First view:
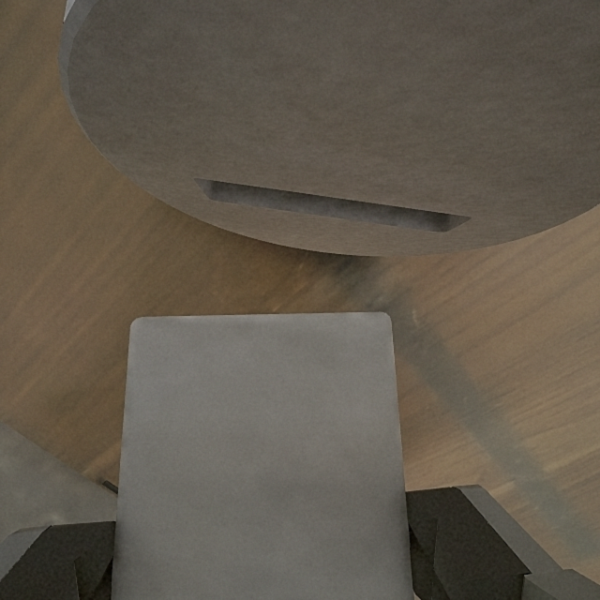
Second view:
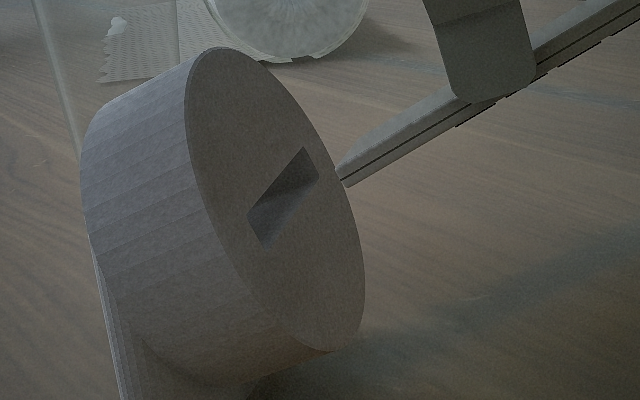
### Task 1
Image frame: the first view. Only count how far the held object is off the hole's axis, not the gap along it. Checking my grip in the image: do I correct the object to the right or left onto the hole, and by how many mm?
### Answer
Right, 10 mm

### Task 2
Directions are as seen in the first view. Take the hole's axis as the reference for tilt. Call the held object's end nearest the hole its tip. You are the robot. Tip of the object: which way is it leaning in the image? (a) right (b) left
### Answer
b

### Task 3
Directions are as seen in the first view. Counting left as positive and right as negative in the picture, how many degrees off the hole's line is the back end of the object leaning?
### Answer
-8°

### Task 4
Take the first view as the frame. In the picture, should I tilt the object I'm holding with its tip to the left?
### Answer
No

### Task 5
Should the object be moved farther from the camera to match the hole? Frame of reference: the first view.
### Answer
Yes

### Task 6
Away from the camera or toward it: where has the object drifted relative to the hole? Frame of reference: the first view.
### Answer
Toward it

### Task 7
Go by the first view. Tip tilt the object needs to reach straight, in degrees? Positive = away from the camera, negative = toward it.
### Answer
-5°

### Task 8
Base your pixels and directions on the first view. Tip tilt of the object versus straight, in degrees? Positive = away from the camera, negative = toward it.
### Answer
+5°

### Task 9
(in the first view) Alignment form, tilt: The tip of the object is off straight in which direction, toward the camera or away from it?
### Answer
The tip is off straight by 5° away from the camera.
